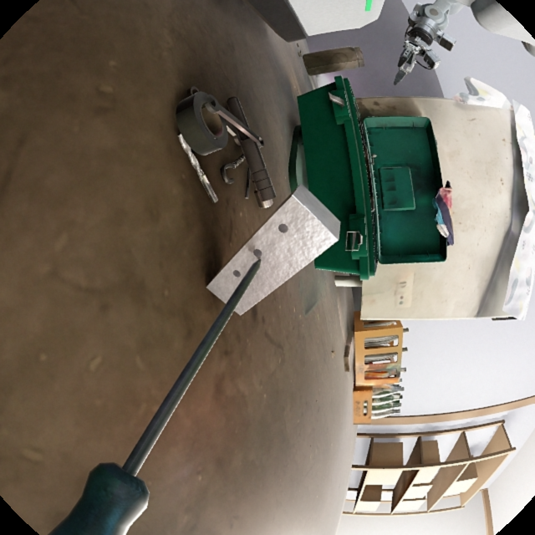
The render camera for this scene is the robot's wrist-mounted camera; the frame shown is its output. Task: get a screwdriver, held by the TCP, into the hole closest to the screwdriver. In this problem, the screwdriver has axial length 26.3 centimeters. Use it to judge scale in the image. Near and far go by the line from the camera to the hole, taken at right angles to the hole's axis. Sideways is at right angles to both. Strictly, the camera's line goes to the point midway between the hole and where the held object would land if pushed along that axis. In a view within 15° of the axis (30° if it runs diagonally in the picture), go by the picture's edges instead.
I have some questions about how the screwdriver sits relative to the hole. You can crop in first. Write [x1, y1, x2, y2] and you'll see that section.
[200, 200, 300, 300]
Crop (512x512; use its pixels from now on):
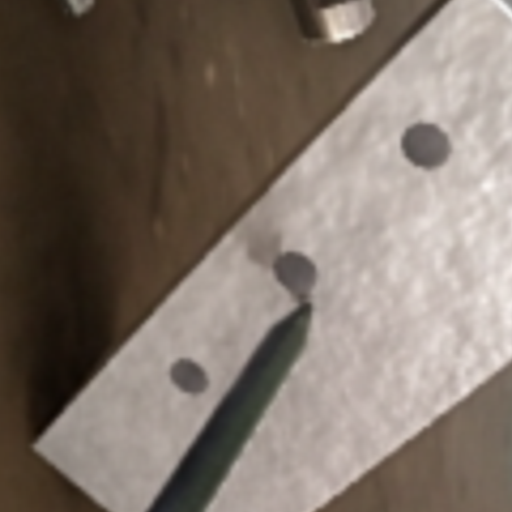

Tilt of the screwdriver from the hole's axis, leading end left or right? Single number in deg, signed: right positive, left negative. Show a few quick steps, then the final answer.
Leading end at [307, 308]
30 mm back along its center line: [225, 436]
If it were straight, that would be at [227, 437]
The difference has a component of 2.4 px left
At about 8.28 px/mm, that's 2.4 / 8.28 = 0.3 mm
Its rear end leans asin(0.3 / 30) = 1° that way, so its leading end points right
Final answer: +1

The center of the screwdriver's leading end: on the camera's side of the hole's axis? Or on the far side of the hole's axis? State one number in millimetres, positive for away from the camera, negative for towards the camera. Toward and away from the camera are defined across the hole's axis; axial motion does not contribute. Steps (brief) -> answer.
Leading end at [307, 308], hole at [295, 272]
Gap along the axis ≈ 0.3 mm
Pushed straight in, it lands at [308, 306]
Its miss has a component of 22.5 px away from the camera
Scale that way ≈ 5.75 px/mm
Offset = 22.5 / 5.75 = 3.9 mm
Final answer: +3.9
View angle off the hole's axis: 37°
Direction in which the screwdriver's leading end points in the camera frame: [0.31, -0.54, 0.79]
